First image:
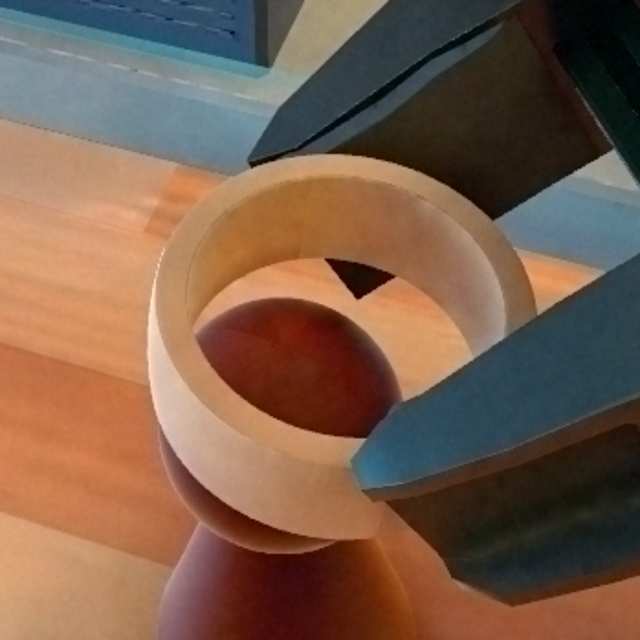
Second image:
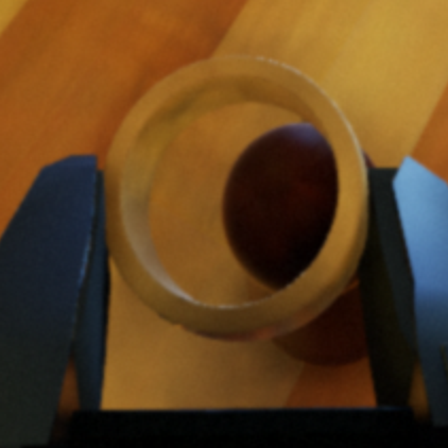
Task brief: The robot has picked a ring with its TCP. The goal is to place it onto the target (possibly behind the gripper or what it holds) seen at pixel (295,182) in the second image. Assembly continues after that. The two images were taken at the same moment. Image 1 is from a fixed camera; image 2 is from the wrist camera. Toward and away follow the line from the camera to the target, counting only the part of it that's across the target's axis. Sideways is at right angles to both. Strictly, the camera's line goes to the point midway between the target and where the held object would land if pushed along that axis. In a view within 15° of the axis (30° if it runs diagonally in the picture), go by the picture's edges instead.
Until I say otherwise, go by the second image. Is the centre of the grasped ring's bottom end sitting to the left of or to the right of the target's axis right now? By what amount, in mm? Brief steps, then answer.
Leading end at [246, 203], target at [295, 182]
Gap along the axis ≈ 3.6 mm
Pushed straight on, it lands at [249, 209]
Its miss has a component of 52.4 px to the left
Scale that way ≈ 5.91 px/mm
Offset = 52.4 / 5.91 = 8.9 mm
So: 8.9 mm left
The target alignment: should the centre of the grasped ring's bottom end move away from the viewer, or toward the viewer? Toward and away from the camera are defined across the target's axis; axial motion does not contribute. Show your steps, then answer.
The second image: leading end at [246, 203], target at [295, 182]
The first image: leading end at [330, 378], target at [279, 347]
Let g be the gap along the axis, d the offset away from the second image's camera, and s the offset to the right in the second image
s ≈ -8.9 mm
In the second image it looks -0.5 mm out along the axis: 0.3 g + 0.95 d + 0.09 s = -0.5
In the first image it looks -3.5 mm out along the axis: 0.58 g - 0.45 d + 0.67 s = -3.5
Solving: g = 3.6 mm, d = -0.8 mm
So: Away
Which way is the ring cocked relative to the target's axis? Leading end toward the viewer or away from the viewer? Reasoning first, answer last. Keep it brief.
If it were straight, the ring would be seen about 18° from end-on
It's seen about 15° from end-on
Its back end leans 18 - 15 = 3° toward the viewer, so its leading end points away from the viewer
So: Away
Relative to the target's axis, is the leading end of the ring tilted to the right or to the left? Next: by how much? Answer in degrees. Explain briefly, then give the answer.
Leading end at [246, 203]
10 mm back along its center line: [234, 191]
If it were straight, that would be at [237, 185]
The difference has a component of 5.0 px to the left
At about 6.43 px/mm, that's 5.0 / 6.43 = 0.8 mm
Its back end leans asin(0.8 / 10) = 5° that way, so its leading end points to the right
So: 5° right
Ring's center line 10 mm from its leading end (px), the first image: [340, 327]
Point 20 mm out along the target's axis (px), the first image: [277, 239]
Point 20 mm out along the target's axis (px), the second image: [282, 143]
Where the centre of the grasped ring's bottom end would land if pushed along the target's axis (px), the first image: [330, 395]
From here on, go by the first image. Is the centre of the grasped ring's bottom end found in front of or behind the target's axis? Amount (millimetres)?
6.7 mm in front
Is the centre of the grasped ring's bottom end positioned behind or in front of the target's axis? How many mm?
6.7 mm in front
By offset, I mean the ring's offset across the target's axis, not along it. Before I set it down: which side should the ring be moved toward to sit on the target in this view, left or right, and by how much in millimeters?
Left, 5.8 millimeters
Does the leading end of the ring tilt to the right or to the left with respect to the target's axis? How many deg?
6° left
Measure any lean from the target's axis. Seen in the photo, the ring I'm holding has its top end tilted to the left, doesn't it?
No
